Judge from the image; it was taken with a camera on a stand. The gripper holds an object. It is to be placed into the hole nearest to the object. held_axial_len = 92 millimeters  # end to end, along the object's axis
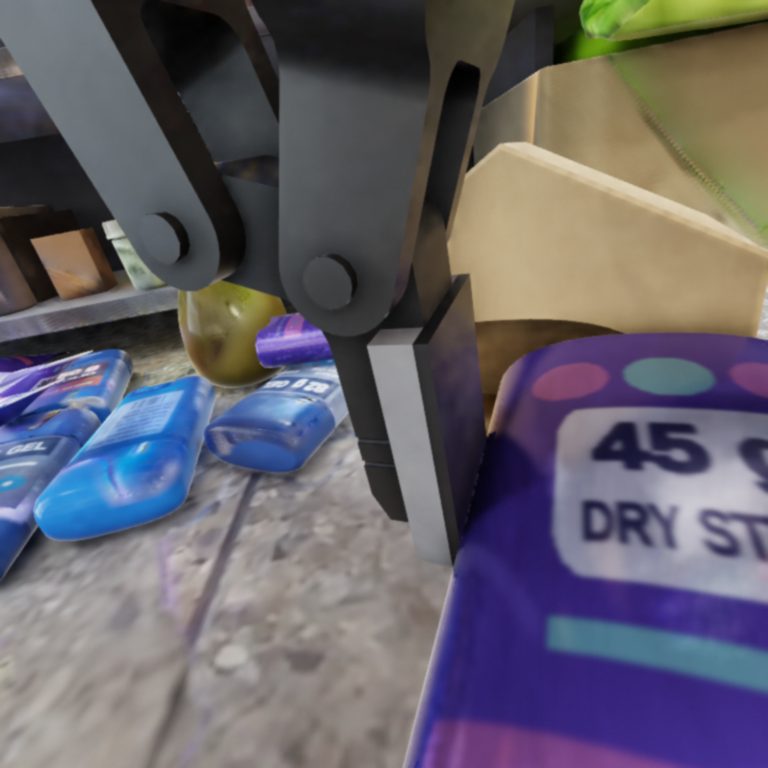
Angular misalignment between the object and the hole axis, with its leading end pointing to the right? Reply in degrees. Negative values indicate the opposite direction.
-0.2

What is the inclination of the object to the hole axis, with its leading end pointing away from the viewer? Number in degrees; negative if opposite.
-3.3

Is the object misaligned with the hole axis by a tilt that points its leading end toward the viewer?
Yes
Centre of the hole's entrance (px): (513, 384)
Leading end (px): (644, 401)
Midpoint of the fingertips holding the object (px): (673, 530)
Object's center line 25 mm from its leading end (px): (666, 497)
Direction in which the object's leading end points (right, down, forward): [0.35, -0.51, 0.78]
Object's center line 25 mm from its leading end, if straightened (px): (667, 489)
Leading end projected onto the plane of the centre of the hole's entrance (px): (642, 391)
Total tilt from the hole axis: 3.3 deg
